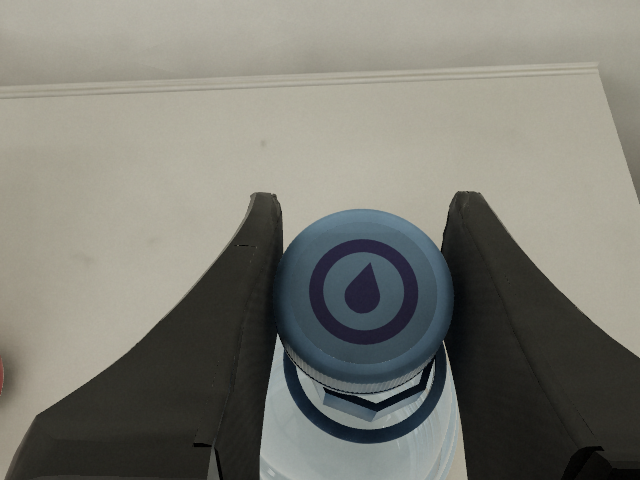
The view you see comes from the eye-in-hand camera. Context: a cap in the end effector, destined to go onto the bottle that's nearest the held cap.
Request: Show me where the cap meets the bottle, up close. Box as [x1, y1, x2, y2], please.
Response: [190, 130, 540, 480]
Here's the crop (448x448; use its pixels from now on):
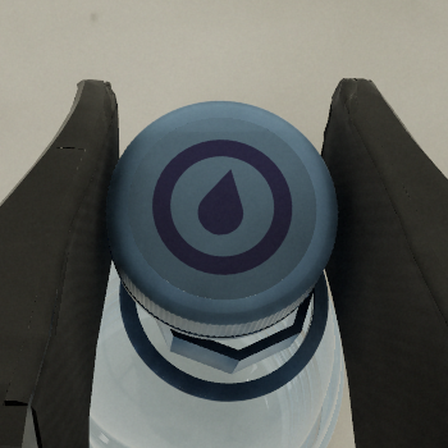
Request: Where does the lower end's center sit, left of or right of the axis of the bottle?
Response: left
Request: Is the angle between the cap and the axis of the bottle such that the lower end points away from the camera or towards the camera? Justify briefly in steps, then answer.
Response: If it were straight, the cap would be seen about 20° from end-on
It's seen about 14° from end-on
Its top leans 20 - 14 = 6° towards the camera, so its lower end points away from the camera
Final answer: away
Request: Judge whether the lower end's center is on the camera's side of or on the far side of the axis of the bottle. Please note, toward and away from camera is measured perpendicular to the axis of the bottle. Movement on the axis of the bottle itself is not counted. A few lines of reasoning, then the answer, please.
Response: Lower end at x=217, y=229, bottle at x=232, y=271
Gap along the axis ≈ 3.2 mm
Pushed straight on, it lands at x=215, y=237
Its miss has a component of 27.5 px away from the camera
Scale that way ≈ 6.51 px/mm
Offset = 27.5 / 6.51 = 4.2 mm
Final answer: far side
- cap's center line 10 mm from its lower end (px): x=221, y=212
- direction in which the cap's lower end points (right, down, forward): [0.01, 0.33, 0.94]
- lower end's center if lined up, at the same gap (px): x=234, y=264
